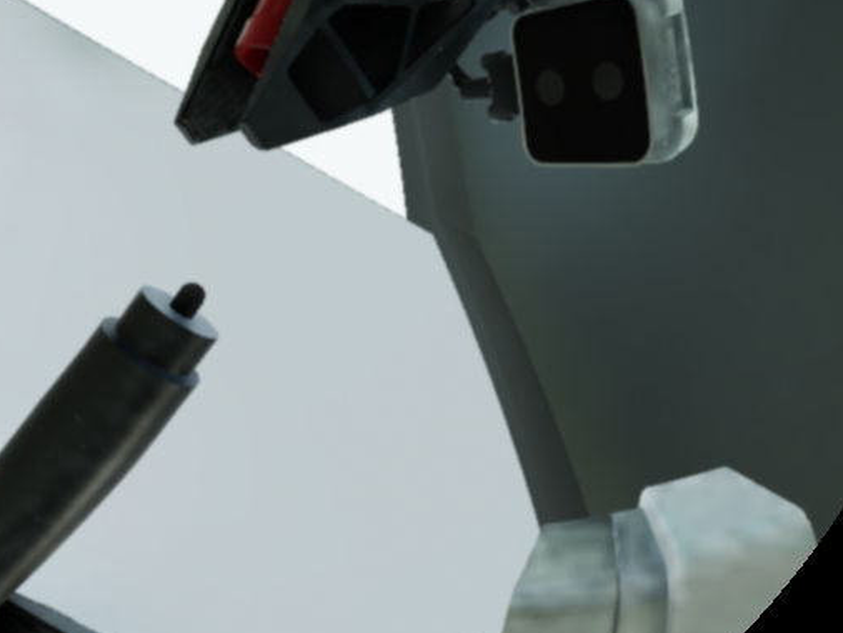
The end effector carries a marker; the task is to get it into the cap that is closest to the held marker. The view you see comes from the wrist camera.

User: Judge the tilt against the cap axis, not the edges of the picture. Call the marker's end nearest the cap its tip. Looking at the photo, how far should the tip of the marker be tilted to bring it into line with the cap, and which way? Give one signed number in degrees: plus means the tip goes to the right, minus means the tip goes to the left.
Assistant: -7°
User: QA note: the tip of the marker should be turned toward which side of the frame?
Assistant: Left
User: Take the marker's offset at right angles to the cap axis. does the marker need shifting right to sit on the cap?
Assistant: no
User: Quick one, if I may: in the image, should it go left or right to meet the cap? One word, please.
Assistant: left
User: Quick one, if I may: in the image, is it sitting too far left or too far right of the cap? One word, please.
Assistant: right
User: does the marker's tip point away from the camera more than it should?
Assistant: no
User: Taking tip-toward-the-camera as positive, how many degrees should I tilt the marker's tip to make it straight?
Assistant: -7 degrees
